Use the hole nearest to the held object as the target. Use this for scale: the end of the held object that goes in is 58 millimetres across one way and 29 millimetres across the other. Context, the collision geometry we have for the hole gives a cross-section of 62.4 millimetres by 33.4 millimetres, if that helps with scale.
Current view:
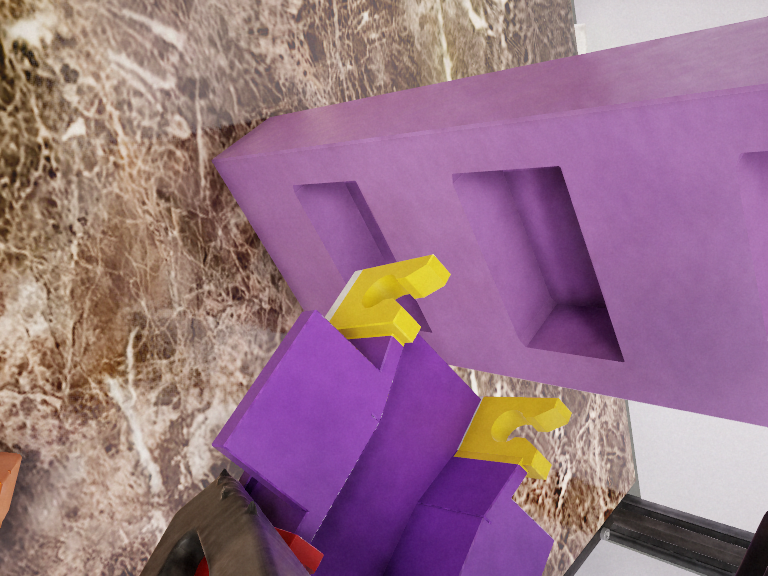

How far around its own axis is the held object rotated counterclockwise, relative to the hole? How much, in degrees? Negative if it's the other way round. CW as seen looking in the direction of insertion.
11
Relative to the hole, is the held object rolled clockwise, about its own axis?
No
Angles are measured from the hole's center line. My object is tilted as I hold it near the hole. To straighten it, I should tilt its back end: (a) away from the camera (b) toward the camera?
b
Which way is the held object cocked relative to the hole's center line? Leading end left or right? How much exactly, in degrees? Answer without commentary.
9° left
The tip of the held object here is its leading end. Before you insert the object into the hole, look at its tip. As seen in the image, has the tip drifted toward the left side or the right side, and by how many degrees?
The left side, 9 degrees
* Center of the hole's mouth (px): (538, 269)
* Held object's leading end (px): (463, 342)
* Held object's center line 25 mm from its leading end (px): (419, 428)
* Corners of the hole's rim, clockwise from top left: (448, 173), (560, 165), (625, 362), (521, 346)
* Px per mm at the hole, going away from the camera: 2.4
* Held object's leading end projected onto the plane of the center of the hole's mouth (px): (525, 262)
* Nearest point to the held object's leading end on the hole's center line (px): (476, 350)
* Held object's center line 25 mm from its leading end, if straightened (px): (405, 416)
